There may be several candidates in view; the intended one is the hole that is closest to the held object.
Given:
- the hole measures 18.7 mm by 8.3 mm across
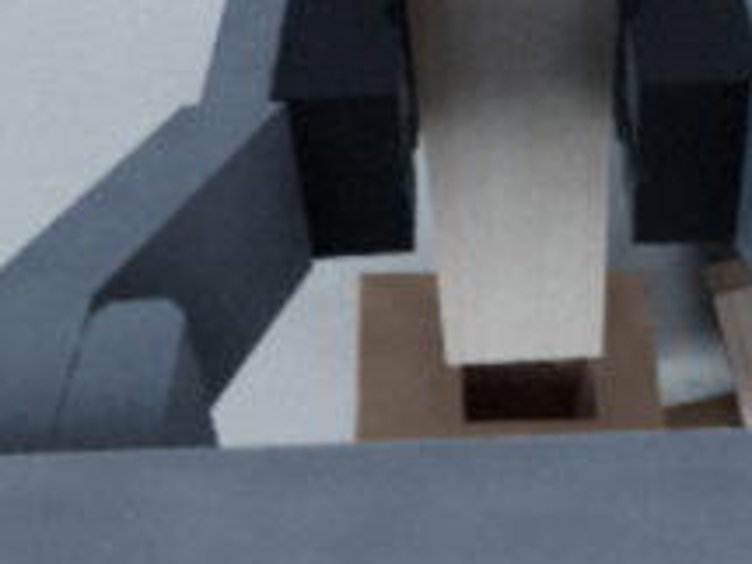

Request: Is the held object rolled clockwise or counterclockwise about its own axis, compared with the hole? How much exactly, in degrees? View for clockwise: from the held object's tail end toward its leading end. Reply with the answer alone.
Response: clockwise, 0.3°

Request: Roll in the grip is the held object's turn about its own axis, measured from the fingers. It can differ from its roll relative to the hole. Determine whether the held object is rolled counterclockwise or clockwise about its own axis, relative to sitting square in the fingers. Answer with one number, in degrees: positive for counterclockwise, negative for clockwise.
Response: 1.2

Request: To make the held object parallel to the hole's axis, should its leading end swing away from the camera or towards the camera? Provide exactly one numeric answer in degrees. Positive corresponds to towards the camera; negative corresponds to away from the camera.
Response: -6.5

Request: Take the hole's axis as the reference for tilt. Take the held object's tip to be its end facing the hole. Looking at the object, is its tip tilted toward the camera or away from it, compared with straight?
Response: toward

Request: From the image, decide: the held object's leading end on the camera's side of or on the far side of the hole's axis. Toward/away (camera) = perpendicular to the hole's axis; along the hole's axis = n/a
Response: camera's side

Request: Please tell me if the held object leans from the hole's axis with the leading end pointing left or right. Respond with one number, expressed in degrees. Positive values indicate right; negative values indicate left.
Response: 8.5

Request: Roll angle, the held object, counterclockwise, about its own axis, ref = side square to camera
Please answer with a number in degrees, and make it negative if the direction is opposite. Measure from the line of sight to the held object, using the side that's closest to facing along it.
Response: 2.4
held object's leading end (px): [522, 330]
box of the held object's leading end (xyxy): [445, 296, 602, 366]
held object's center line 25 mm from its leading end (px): [518, 201]
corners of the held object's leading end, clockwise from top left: [445, 305], [595, 296], [602, 357], [446, 366]
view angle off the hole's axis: 18.6°
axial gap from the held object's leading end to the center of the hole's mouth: 37.2 mm
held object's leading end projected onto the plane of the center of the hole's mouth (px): [496, 432]
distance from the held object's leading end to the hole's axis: 7.3 mm
